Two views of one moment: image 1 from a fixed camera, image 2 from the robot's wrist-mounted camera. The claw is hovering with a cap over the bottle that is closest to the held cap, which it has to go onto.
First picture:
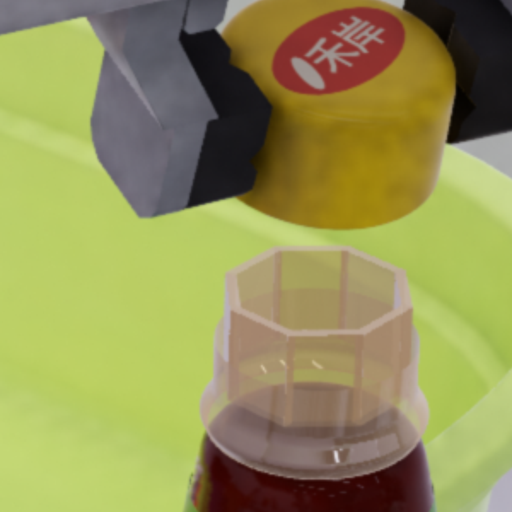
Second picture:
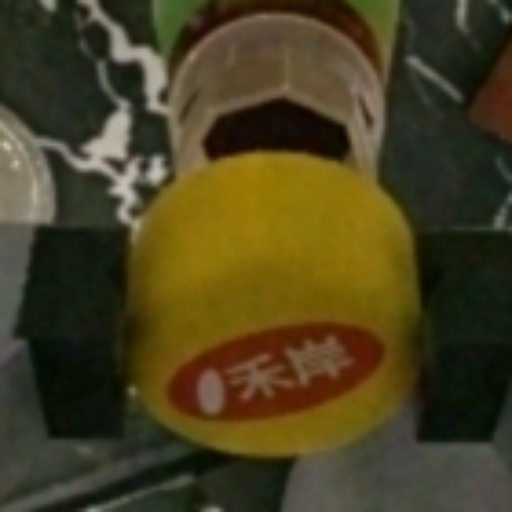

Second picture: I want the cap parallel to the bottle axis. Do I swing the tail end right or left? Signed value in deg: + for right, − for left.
-0.6
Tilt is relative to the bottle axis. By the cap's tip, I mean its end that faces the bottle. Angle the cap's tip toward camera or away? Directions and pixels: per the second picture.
away
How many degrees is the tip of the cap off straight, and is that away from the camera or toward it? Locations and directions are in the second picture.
10.8°, toward the camera
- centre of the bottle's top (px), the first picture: (317, 289)
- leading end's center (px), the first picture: (320, 157)
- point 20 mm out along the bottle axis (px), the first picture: (322, 154)
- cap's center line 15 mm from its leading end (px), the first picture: (336, 63)
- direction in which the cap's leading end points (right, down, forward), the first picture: [-0.13, 0.77, 0.62]
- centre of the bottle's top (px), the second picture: (275, 177)
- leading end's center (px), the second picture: (272, 260)
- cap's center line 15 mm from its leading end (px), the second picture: (272, 360)
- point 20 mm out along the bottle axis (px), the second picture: (274, 262)
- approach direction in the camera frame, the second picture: [0.04, -0.33, 0.94]
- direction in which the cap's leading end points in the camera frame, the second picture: [0.03, -0.50, 0.86]
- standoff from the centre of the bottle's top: 19.7 mm
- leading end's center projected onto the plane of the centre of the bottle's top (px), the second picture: (272, 176)
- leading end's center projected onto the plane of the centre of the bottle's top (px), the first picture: (315, 290)
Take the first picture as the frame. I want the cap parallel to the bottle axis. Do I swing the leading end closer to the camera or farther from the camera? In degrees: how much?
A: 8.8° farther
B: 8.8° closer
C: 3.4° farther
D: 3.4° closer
B
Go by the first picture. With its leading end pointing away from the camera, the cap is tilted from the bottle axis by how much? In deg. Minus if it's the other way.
+8.8
